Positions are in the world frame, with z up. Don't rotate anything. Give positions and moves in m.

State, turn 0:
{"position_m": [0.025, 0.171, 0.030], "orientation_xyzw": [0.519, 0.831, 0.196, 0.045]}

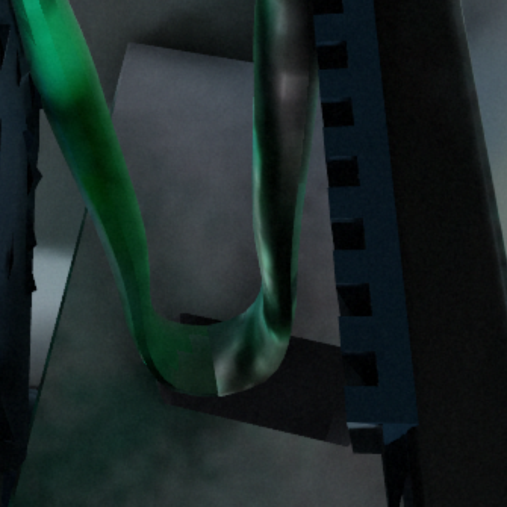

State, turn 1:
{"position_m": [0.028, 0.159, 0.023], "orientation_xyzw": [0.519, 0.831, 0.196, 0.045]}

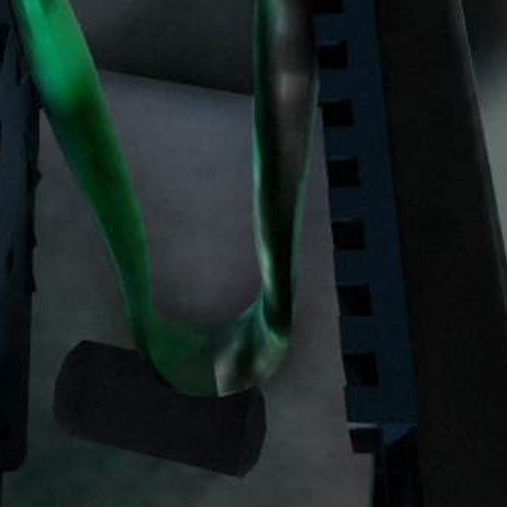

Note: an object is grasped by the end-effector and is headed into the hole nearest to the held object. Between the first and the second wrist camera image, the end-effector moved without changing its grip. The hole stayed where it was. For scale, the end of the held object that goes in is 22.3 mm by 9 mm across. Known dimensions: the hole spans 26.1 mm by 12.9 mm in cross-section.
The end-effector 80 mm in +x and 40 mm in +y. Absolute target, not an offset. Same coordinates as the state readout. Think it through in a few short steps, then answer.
Now at [0.028, 0.159, 0.023]
Move by [0.080, 0.040, 0.000]
x: 0.028 + 0.080 = 0.108
y: 0.159 + 0.040 = 0.199
z: 0.023 + 0.000 = 0.023
Answer: [0.108, 0.199, 0.023]
